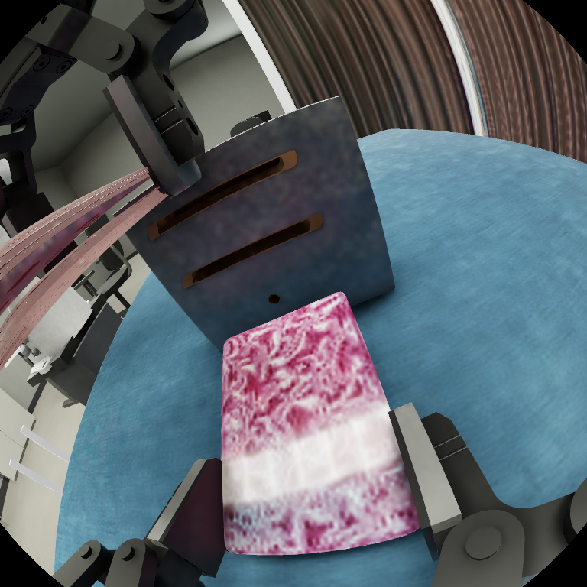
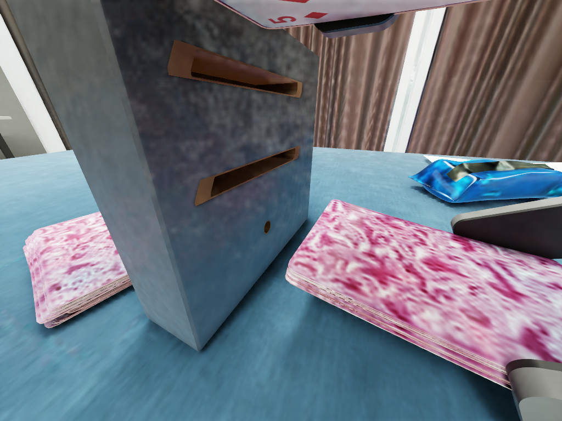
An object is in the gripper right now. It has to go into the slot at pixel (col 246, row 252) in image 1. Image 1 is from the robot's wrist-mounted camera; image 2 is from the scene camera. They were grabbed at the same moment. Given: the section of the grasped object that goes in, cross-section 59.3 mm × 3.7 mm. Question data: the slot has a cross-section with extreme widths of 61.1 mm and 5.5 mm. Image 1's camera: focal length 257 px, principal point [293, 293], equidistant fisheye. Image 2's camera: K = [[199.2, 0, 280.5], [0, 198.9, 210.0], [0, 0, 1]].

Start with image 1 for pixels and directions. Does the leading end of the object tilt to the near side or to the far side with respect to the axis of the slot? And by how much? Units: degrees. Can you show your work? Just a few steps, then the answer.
If it were straight, the object would be seen about 41° from end-on
It's seen about 46° from end-on
Its back end leans 46 - 41 = 5° to the far side, so its leading end points to the near side
Answer: Near side, 5°
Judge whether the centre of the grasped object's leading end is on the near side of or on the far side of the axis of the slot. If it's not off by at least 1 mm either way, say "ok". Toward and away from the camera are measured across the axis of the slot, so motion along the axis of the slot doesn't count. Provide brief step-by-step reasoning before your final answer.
Image 1: leading end at [279, 319], slot at [246, 252]
Image 2: leading end at [313, 227], slot at [265, 165]
Let g be the gap along the axis, d the offset away from image 1's camera, and s the offset to the right in image 1
s ≈ 13.5 mm
In image 1 it looks 26.6 mm out along the axis: 0.44 g + 0.89 d - 0.12 s = 26.6
In image 2 it looks 23.0 mm out along the axis: 0.87 g - 0.09 d + 0.49 s = 23.0
Solving: g = 21.0 mm, d = 21.3 mm
Answer: Far side
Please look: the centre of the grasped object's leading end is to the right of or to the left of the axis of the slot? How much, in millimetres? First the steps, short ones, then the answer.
Leading end at [279, 319], slot at [246, 252]
Gap along the axis ≈ 21.1 mm
Pushed straight in, it lands at [276, 291]
Its miss has a component of 29.1 px right
Scale that way ≈ 2.16 px/mm
Offset = 29.1 / 2.16 = 13.5 mm
Answer: Right, 13.5 mm
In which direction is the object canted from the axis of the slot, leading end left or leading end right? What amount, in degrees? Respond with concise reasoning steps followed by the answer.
Leading end at [279, 319]
50 mm back along its center line: [294, 436]
If it were straight, that would be at [291, 431]
The difference has a component of 3.2 px right
At about 3.35 px/mm, that's 3.2 / 3.35 = 1.0 mm
Its back end leans asin(1.0 / 50) = 1° that way, so its leading end points left
Answer: Left, 1°
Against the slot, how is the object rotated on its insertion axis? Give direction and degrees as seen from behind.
Anticlockwise 3°
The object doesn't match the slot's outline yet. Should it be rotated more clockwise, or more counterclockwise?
It should be rotated more clockwise.
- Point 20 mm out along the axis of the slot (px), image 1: [244, 275]
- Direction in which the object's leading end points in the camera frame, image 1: [-0.13, -0.65, 0.75]
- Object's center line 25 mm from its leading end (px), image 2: [375, 249]
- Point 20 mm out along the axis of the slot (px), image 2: [313, 171]
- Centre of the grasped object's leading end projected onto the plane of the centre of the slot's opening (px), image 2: [270, 217]
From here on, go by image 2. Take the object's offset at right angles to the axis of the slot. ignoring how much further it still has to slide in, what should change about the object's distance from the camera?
make it closer
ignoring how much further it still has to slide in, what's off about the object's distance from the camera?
it's too far
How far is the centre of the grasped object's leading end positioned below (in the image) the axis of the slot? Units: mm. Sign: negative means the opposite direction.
21.6
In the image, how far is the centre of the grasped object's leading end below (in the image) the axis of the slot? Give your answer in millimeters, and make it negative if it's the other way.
21.6
